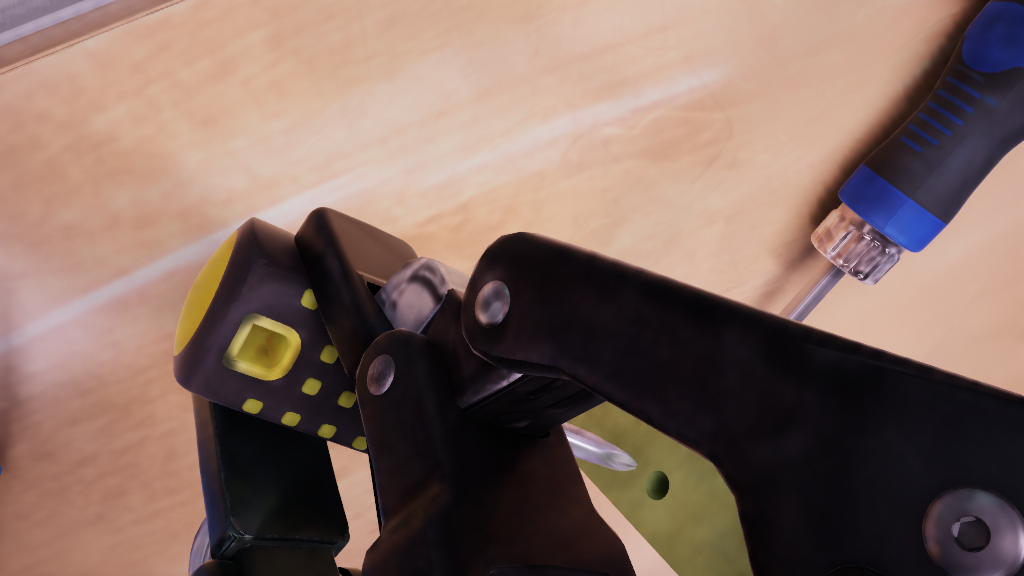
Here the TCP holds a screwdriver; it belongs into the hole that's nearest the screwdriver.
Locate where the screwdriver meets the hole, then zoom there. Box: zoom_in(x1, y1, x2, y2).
zoom_in(530, 390, 700, 560)
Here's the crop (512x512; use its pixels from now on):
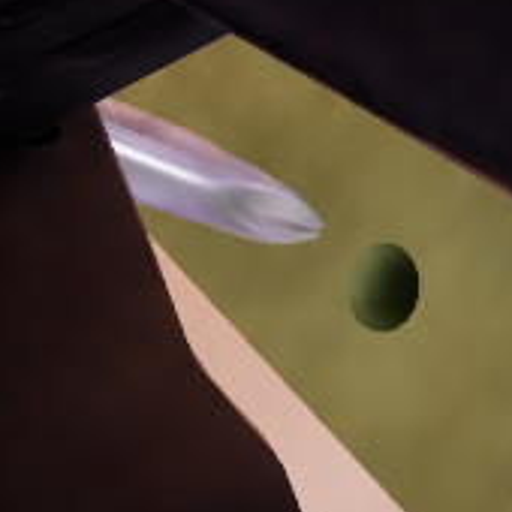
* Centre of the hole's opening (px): (383, 287)
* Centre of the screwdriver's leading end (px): (316, 228)
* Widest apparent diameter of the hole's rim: 90 px
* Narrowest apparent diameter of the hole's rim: 71 px
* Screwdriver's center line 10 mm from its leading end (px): (219, 188)
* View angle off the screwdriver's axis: 48.6 deg
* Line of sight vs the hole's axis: 37.5 deg
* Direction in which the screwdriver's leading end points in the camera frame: [0.79, 0.40, 0.45]
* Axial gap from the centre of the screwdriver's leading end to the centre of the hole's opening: 9.7 mm
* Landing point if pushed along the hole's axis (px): (393, 249)
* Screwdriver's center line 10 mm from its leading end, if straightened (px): (230, 204)

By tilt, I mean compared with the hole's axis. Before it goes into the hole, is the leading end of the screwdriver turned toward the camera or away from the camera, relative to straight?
toward

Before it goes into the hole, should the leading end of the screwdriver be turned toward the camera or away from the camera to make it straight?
away

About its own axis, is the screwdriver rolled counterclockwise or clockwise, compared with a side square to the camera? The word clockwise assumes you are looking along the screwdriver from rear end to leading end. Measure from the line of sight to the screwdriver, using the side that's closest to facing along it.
Clockwise

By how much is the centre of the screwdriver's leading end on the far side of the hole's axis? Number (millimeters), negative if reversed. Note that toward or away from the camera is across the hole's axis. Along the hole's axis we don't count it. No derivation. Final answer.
-0.3

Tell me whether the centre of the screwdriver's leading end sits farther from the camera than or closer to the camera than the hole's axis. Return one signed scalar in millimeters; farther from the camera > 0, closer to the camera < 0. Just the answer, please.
-0.3

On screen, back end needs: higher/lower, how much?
Lower, 5.4°

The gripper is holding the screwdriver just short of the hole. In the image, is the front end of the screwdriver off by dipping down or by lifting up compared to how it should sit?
down
